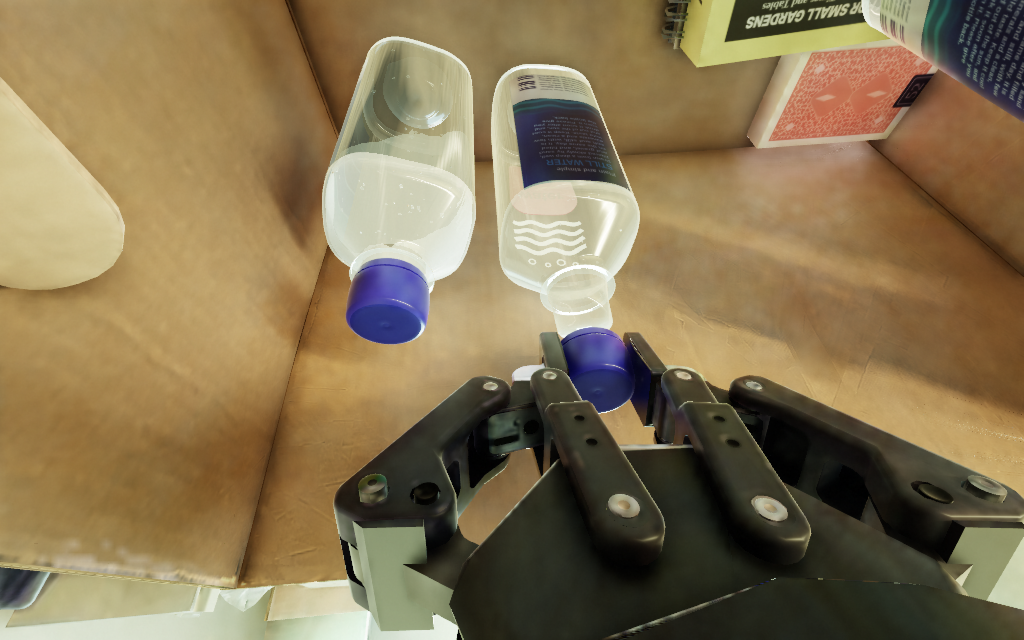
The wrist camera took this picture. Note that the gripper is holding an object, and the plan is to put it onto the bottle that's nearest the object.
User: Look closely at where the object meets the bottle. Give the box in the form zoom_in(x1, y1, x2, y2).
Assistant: zoom_in(520, 290, 660, 430)
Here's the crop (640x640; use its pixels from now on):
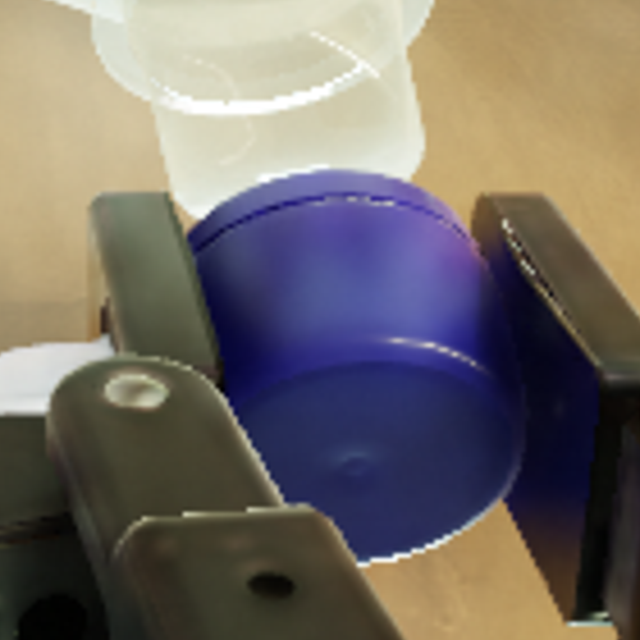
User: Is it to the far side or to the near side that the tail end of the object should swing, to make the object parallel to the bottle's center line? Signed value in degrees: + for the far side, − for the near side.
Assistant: 14
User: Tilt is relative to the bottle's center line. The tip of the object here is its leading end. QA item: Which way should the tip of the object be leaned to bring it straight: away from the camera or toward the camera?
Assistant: The tip should be leaned 14° toward the camera.
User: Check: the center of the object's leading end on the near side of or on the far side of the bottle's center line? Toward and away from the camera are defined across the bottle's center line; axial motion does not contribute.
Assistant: Far side
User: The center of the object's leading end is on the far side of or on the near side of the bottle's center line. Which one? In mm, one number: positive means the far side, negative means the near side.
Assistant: 6.2
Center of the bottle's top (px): [296, 165]
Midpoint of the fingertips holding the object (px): [311, 282]
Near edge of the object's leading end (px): [292, 166]
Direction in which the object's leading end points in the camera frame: [0.00, -0.64, 0.77]
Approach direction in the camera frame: [-0.07, -0.80, 0.59]
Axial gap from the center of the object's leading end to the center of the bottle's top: 8.7 mm
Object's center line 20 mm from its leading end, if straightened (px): [360, 482]
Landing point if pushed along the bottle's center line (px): [300, 202]
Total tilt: 14°
